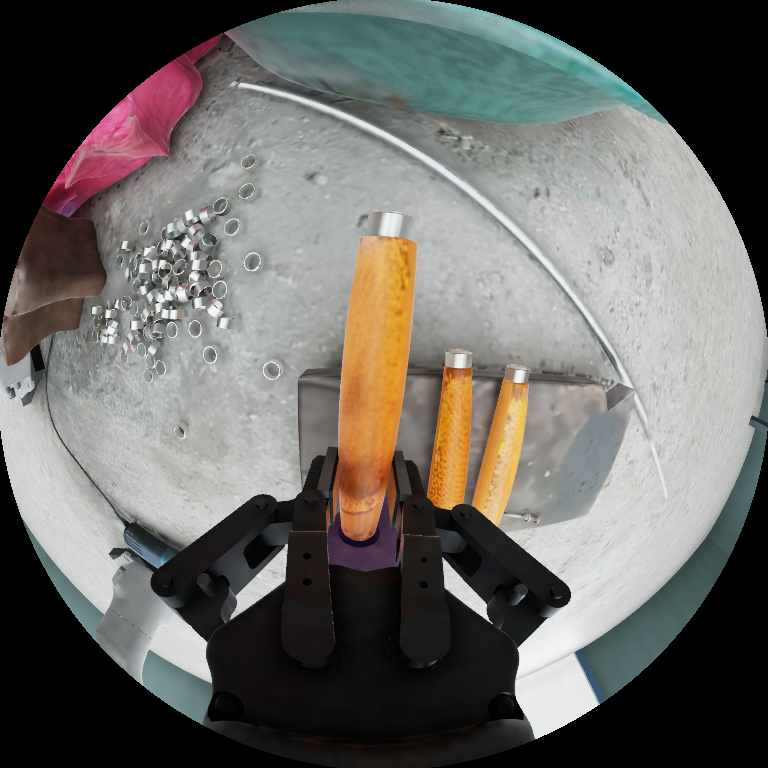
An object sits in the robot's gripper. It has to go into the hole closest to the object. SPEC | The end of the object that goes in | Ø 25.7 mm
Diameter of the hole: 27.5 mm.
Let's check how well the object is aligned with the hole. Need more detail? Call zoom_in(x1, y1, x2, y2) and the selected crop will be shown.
zoom_in(260, 370, 470, 580)
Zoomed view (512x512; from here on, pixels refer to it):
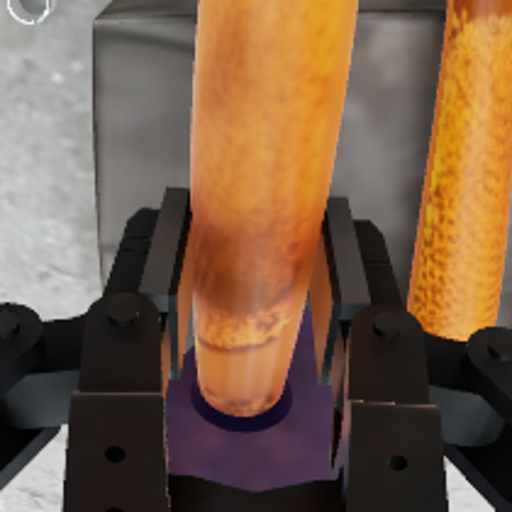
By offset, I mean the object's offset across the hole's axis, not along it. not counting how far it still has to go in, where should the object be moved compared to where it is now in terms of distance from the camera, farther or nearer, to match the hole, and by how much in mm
nearer, 2.0 mm
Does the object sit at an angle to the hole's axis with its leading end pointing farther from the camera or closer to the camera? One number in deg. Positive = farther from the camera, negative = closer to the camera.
+9
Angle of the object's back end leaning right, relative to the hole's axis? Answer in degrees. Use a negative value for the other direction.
0
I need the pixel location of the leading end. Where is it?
(240, 385)
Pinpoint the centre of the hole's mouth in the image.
(241, 394)
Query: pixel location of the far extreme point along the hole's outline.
(244, 360)
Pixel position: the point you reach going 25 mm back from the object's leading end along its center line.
(245, 328)
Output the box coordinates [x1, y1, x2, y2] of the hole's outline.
[189, 359, 292, 432]
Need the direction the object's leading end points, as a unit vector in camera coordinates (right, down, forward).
[-0.11, 0.91, 0.41]
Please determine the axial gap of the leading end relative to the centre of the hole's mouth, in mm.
1.7
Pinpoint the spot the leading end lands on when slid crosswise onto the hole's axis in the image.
(241, 390)
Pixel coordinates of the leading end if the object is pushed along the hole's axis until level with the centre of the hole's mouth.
(240, 389)
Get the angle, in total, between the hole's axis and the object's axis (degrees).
9
